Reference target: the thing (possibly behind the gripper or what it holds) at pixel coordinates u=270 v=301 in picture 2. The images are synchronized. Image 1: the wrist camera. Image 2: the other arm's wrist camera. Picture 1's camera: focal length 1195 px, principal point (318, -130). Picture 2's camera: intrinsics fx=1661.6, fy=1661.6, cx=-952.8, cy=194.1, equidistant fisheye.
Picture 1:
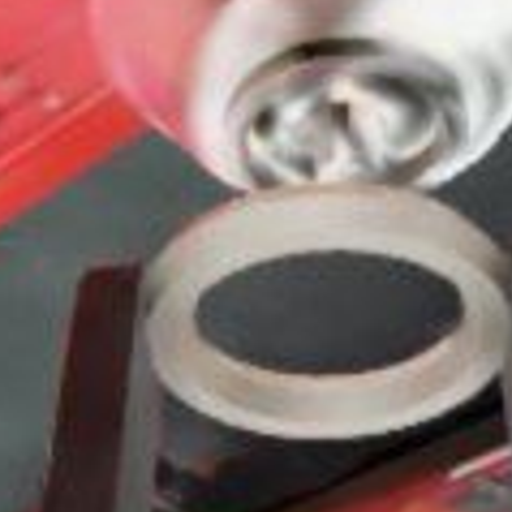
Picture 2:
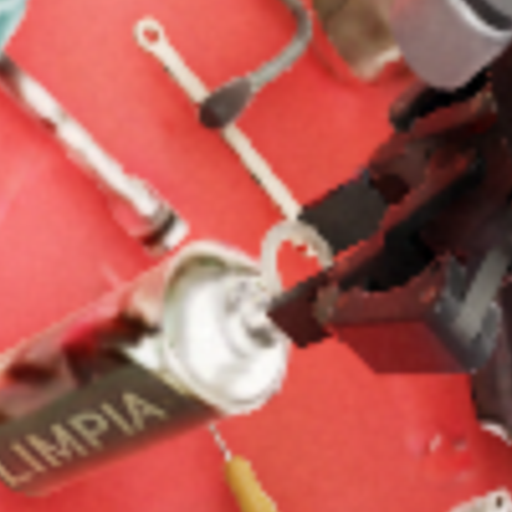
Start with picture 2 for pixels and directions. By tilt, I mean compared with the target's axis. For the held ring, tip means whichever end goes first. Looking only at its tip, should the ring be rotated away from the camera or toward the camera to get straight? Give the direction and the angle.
Away from the camera, 2°

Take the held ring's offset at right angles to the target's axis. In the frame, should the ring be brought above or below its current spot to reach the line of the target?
Below

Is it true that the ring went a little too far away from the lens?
Yes

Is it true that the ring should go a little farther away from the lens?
No
